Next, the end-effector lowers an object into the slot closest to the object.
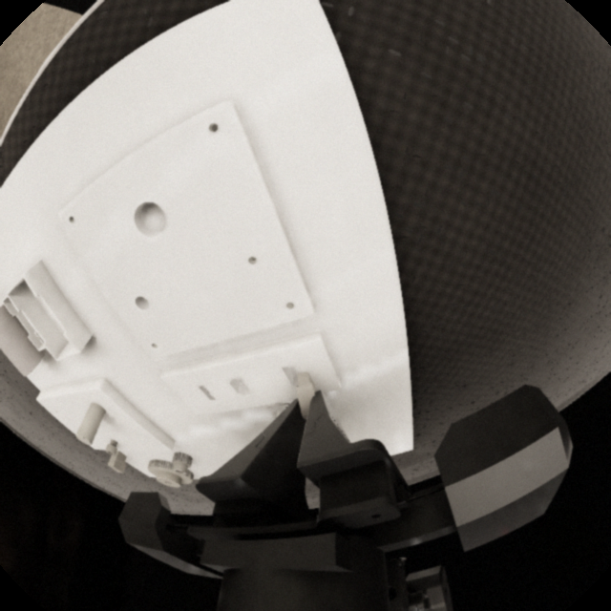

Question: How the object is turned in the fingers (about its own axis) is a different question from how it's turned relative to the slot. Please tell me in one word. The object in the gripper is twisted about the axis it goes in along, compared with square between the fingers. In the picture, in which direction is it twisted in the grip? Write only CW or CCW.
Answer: CW
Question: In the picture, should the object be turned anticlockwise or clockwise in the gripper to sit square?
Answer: anticlockwise
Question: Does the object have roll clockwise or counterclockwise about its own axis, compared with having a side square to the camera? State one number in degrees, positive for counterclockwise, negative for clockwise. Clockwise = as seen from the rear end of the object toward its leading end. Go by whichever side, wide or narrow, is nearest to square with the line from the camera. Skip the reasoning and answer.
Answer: 11
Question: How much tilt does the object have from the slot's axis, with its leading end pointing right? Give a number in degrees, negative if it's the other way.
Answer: -5
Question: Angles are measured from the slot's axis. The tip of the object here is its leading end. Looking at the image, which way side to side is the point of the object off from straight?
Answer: Left
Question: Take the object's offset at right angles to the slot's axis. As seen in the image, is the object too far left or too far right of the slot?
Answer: Too far right
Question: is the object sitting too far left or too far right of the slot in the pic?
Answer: too far right
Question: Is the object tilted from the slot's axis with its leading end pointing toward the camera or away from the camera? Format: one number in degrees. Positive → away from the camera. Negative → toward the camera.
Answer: -7
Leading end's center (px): (306, 380)
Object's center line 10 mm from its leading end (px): (308, 394)
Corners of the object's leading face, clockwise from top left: (296, 374), (307, 371), (315, 385), (305, 388)
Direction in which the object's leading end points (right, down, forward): [-0.13, -0.66, 0.74]
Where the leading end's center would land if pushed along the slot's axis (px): (306, 375)
